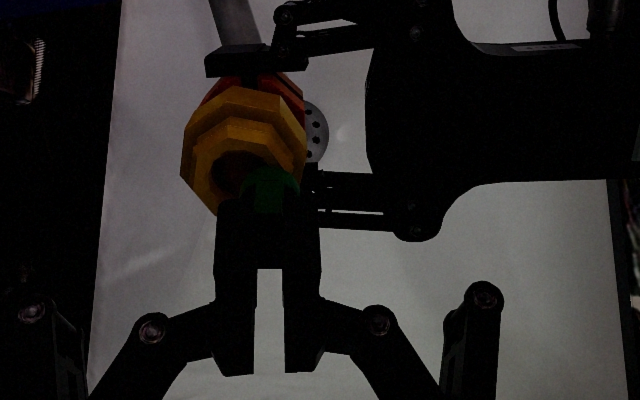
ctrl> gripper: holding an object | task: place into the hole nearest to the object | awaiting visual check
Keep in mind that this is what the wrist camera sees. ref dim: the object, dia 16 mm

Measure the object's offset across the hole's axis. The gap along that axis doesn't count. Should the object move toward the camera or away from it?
toward
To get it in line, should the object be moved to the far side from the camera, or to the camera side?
To the camera side, 1.0 mm.
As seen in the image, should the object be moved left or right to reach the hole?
Left
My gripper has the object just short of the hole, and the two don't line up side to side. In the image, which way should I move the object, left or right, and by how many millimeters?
Left, 8.6 mm
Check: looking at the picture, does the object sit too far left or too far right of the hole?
Too far right
